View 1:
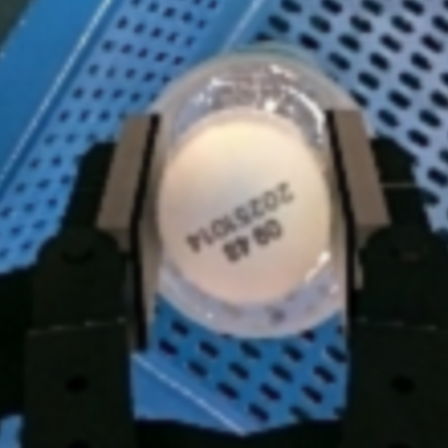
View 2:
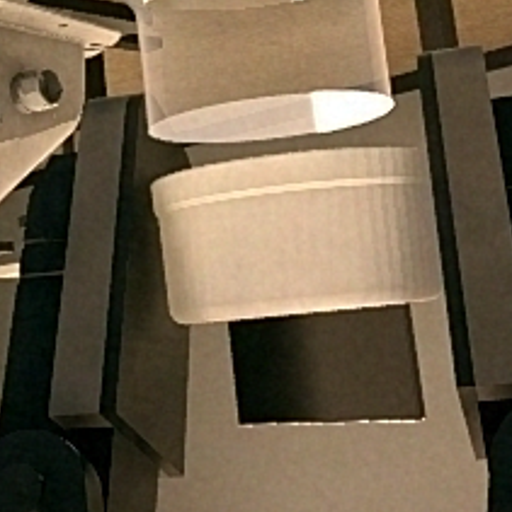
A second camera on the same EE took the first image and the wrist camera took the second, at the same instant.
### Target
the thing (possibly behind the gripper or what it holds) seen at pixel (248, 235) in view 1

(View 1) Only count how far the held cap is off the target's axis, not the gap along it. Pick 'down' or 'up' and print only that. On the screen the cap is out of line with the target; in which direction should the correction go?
down
